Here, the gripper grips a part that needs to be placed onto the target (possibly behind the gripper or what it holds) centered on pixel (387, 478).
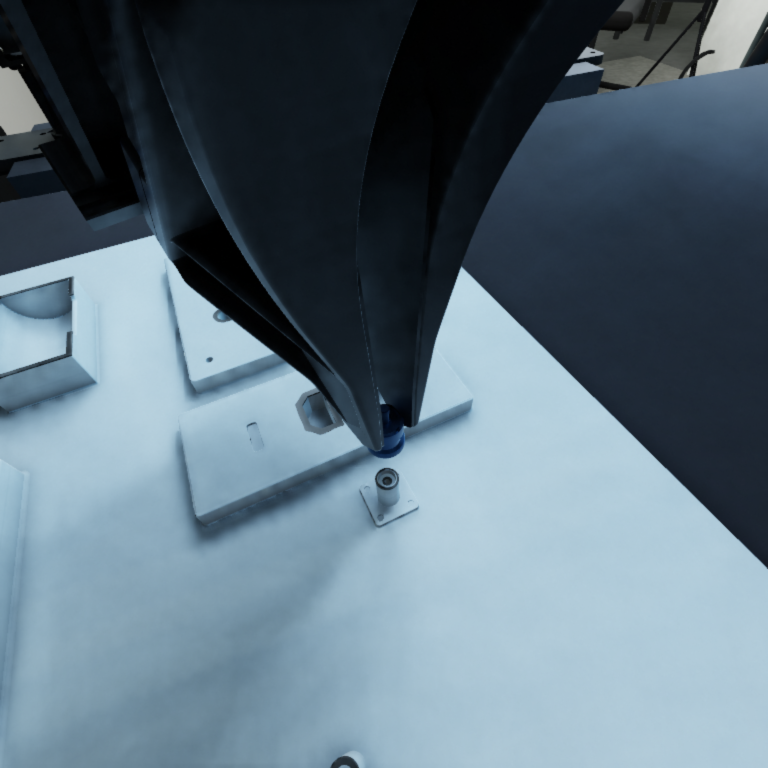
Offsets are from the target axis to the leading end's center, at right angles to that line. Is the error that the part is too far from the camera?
Yes
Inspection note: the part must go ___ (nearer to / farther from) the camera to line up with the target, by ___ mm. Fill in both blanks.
Nearer to, 10.3 mm
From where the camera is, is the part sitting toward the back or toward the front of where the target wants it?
back
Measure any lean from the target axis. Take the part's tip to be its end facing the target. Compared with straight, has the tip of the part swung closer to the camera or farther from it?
farther
